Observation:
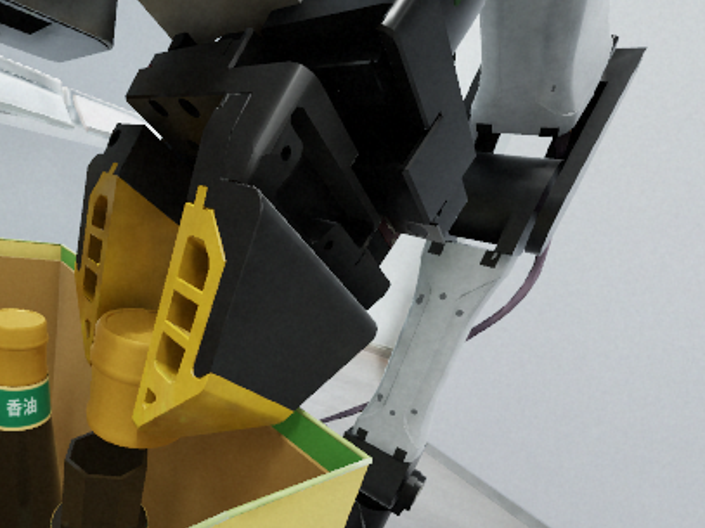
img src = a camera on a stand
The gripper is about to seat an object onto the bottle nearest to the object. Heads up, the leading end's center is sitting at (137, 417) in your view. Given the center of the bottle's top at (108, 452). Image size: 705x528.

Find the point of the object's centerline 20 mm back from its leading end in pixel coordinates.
(145, 365)
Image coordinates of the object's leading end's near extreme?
(135, 448)
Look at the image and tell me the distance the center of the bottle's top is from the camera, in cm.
14.3 cm
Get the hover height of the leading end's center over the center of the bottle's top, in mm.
11.8
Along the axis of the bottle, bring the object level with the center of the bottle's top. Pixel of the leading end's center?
(134, 446)
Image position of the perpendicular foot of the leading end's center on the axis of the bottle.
(111, 422)
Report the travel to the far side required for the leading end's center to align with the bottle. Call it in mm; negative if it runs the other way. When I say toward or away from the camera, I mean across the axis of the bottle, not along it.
-4.5
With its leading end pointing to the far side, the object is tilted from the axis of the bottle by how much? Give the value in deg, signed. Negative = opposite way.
1
